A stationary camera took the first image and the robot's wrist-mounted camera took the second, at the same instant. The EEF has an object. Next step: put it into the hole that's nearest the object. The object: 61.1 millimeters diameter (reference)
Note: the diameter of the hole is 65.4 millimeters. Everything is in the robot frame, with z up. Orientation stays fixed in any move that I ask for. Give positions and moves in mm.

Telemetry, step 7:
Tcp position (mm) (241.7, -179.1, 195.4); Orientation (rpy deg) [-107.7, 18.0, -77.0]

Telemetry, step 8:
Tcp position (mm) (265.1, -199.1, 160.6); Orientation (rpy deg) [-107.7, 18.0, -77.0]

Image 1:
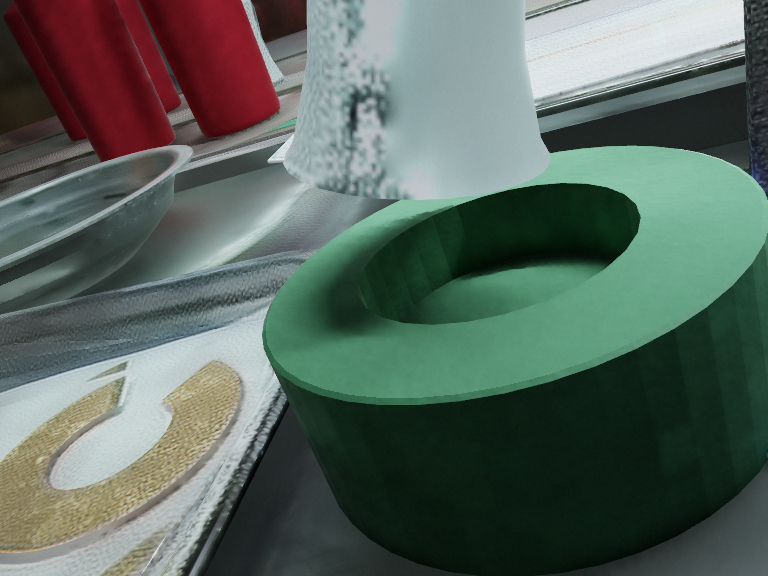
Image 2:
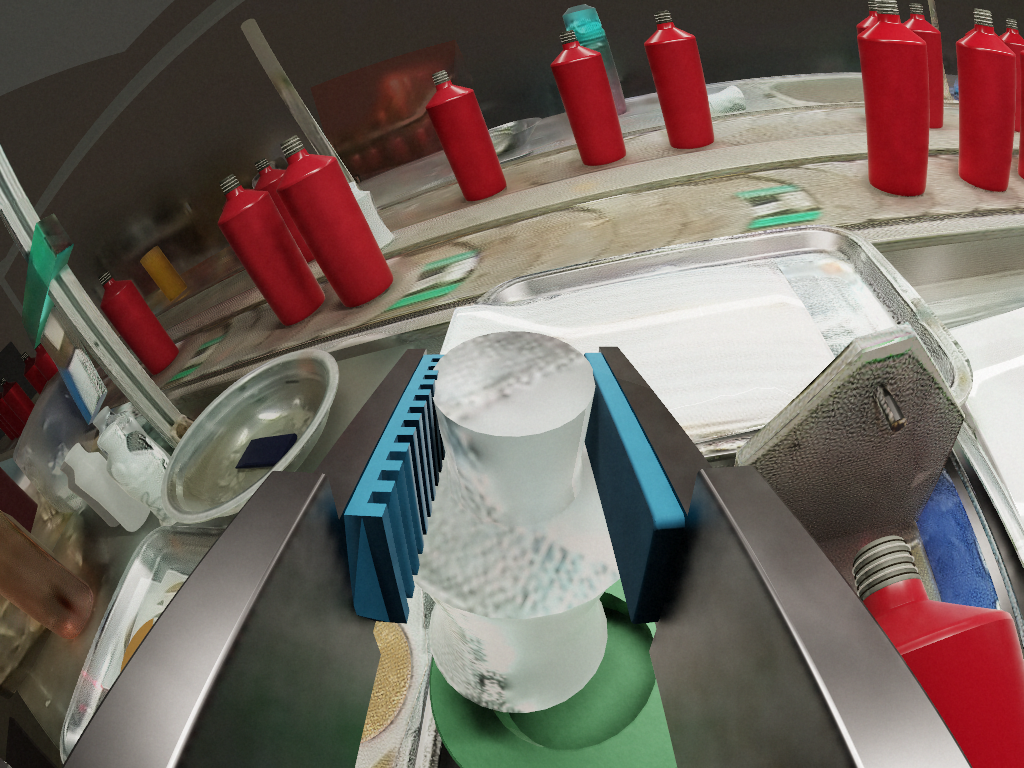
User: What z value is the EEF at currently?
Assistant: 160.6

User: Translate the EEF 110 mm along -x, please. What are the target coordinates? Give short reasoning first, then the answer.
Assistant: Now at (265.1, -199.1, 160.6)
Move by (-110.0, 0.0, 0.0)
x: 265.1 - 110.0 = 155.1
y: -199.1 + 0.0 = -199.1
z: 160.6 + 0.0 = 160.6
Final answer: (155.1, -199.1, 160.6)
